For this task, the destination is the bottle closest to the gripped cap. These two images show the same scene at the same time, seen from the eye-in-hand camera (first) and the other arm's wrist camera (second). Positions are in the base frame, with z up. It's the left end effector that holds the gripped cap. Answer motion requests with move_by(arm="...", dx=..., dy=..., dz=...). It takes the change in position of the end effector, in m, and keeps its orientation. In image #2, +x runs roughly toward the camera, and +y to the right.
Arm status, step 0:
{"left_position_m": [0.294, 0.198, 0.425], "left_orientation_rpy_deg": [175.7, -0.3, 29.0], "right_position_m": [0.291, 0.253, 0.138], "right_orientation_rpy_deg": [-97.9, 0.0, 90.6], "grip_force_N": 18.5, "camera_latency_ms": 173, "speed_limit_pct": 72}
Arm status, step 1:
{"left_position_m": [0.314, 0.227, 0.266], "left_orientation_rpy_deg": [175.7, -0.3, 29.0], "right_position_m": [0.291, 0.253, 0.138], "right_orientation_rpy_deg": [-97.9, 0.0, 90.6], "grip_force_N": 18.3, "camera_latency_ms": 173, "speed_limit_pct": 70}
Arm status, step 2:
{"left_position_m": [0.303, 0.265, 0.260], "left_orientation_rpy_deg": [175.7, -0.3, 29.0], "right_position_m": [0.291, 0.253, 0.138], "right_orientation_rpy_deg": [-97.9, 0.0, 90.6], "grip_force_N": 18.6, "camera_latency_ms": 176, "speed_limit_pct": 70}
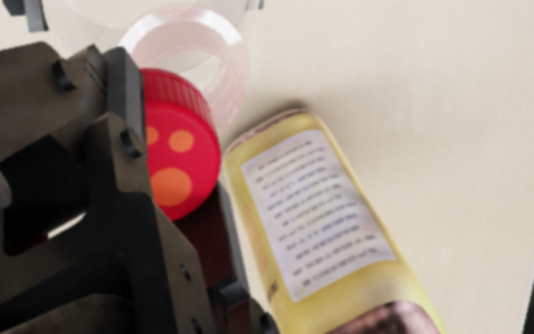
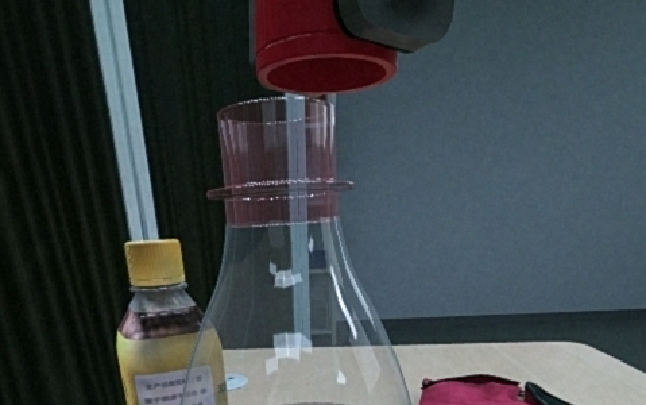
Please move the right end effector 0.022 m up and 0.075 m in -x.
move_by(arm="right", dx=-0.075, dy=0.000, dz=0.022)
